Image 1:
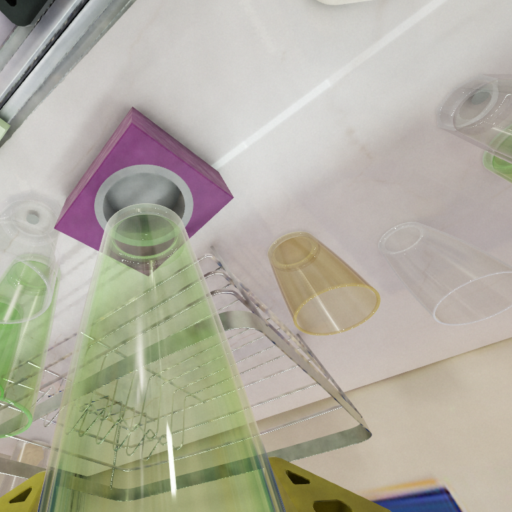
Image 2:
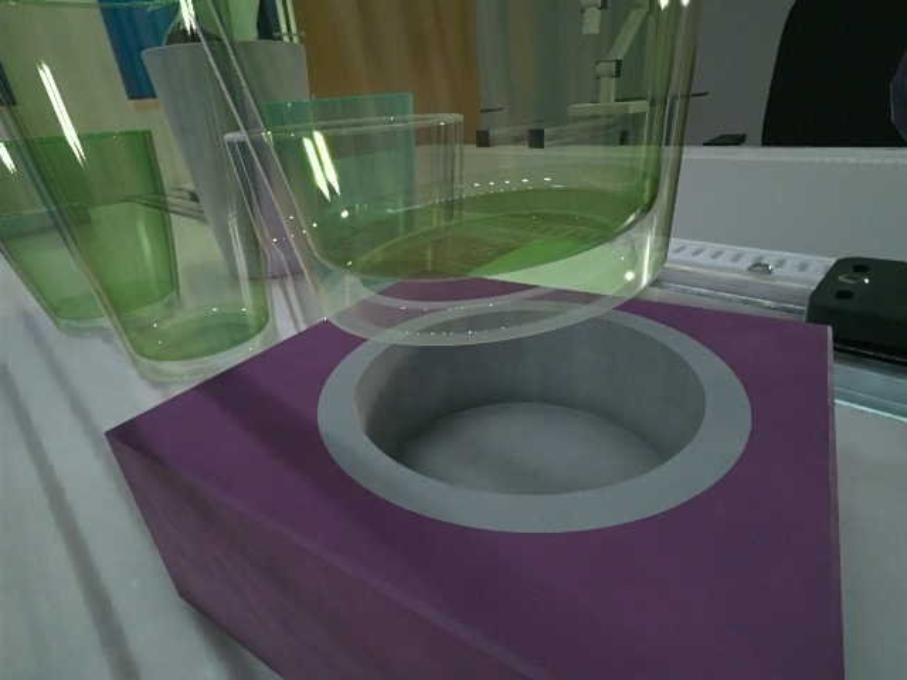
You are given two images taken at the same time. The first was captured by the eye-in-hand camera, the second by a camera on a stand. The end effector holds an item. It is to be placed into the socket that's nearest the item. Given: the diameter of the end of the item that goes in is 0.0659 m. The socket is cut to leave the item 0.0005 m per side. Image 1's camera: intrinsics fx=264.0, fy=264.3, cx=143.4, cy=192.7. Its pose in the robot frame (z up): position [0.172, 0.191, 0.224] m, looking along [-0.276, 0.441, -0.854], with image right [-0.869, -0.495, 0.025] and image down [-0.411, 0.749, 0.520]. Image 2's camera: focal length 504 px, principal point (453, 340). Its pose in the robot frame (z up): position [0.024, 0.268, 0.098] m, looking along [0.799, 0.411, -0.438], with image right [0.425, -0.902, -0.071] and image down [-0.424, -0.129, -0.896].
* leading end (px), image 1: (144, 233)
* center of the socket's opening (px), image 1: (144, 209)
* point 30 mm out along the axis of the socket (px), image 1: (145, 233)
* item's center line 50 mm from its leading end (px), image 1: (147, 293)
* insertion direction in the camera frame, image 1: [-0.03, -0.52, 0.85]
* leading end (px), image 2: (486, 268)
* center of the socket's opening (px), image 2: (521, 375)
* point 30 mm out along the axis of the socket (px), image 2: (519, 227)
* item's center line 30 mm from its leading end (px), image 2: (460, 84)
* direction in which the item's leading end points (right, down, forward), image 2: [0.16, 0.88, 0.45]
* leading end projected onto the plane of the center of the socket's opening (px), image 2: (491, 378)
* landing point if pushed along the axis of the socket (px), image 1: (143, 215)

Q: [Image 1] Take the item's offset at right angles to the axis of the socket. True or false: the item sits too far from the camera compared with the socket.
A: True

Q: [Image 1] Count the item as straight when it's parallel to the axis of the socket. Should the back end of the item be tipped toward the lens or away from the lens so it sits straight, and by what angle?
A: Toward the lens, 5°

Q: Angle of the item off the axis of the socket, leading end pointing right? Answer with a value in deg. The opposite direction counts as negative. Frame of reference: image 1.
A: 0

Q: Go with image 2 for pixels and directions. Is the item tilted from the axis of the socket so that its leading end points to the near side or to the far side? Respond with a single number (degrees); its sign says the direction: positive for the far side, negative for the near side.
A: 2

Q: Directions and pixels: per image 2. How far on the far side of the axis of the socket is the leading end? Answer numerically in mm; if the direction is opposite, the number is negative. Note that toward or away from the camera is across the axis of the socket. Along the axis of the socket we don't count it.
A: -0.8
